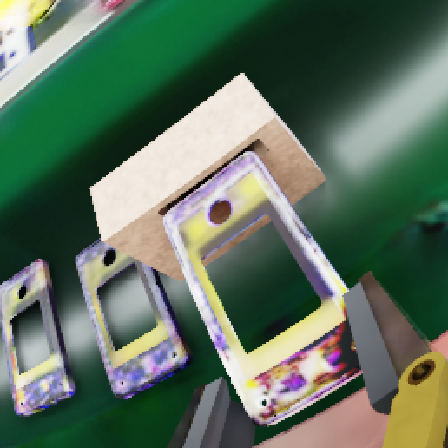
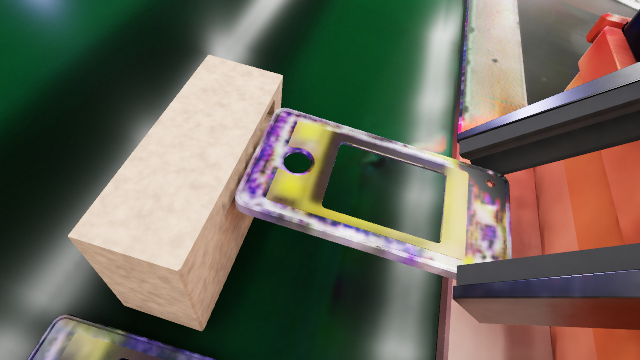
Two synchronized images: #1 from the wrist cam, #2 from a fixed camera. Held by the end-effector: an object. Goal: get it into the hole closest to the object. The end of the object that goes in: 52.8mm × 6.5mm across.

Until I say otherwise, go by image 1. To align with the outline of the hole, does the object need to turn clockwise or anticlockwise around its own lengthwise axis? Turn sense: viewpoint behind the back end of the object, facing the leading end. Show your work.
Across its leading end, its midline runs from [166, 217] to [251, 151]
Matched to the hole, that would run from [165, 216] to [252, 152]
So it's rolled about 2° anticlockwise
Final answer: clockwise
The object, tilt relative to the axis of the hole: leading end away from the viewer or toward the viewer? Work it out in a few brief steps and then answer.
If it were straight, the object would be seen about 50° from end-on
It's seen about 52° from end-on
Its back end leans 52 - 50 = 2° away from the viewer, so its leading end points toward the viewer
Final answer: toward
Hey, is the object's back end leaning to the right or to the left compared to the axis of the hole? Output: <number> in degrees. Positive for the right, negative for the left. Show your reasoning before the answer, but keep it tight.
Leading end at [208, 185]
50 mm back along its center line: [254, 274]
If it were straight, that would be at [252, 274]
The difference has a component of 2.0 px to the right
At about 2.64 px/mm, that's 2.0 / 2.64 = 0.8 mm
Its back end leans asin(0.8 / 50) = 1° that way, so its leading end points to the left
Final answer: +1
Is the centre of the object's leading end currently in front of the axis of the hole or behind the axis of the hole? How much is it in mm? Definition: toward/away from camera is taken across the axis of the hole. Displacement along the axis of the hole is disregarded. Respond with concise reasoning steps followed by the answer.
Image 1: leading end at [208, 185], hole at [213, 182]
Image 2: leading end at [256, 152], hole at [251, 153]
Let g be the gap along the axis, d the offset away from image 1's camera, and s the offset to the right in image 1
s ≈ -2.8 mm
In image 1 it looks 0.4 mm out along the axis: 0.77 g + 0.64 d + 0.01 s = 0.4
In image 2 it looks -0.7 mm across the axis (down is positive): 0.82 d - 0.58 s = -0.7
Solving: g = 2.9 mm, d = -2.8 mm
Final answer: in front, 2.8 mm
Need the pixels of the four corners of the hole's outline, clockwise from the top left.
[156, 212], [258, 137], [270, 150], [171, 222]
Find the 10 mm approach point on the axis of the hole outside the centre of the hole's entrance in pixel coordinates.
[221, 197]
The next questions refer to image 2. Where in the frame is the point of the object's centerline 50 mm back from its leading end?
[375, 189]
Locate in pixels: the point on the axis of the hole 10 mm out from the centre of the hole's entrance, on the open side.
[274, 160]
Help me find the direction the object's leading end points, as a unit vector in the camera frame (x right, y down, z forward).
[-0.96, -0.29, 0.03]
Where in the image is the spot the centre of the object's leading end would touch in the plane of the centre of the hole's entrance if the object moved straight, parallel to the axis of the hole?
[249, 150]
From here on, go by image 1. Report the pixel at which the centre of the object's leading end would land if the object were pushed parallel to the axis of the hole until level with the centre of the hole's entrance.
[205, 181]
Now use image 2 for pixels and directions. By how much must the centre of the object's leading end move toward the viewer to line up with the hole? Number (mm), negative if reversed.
-3.9
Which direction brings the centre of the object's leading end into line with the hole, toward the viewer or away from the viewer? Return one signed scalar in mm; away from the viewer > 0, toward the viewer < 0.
+3.9
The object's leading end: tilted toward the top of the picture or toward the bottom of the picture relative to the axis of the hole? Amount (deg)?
up, 1°
